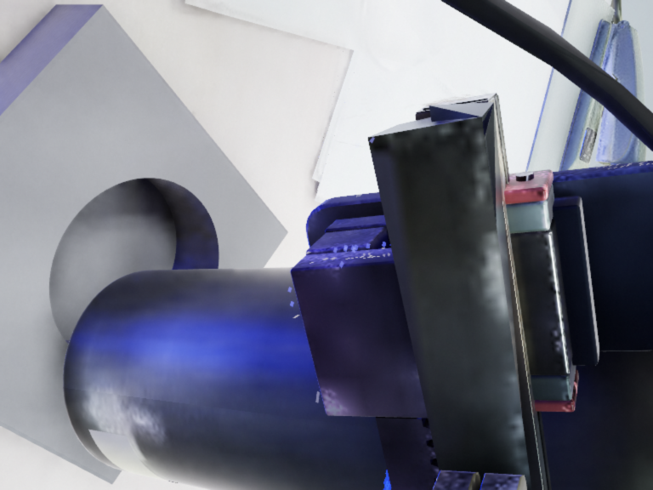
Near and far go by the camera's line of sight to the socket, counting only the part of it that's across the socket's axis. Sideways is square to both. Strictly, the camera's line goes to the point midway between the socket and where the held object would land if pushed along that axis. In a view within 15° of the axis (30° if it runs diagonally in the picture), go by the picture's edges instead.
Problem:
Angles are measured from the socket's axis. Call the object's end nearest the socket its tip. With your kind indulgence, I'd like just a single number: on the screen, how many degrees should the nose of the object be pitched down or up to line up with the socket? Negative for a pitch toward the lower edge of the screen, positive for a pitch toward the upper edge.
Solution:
+17°

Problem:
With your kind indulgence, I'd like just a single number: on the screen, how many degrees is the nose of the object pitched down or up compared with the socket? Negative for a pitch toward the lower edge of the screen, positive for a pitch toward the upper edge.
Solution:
-17°

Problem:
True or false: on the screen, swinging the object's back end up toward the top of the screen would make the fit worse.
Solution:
True

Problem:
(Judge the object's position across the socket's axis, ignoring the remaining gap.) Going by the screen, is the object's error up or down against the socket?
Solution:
The error is down on the screen.

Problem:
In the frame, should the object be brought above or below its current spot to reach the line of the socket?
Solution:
Above
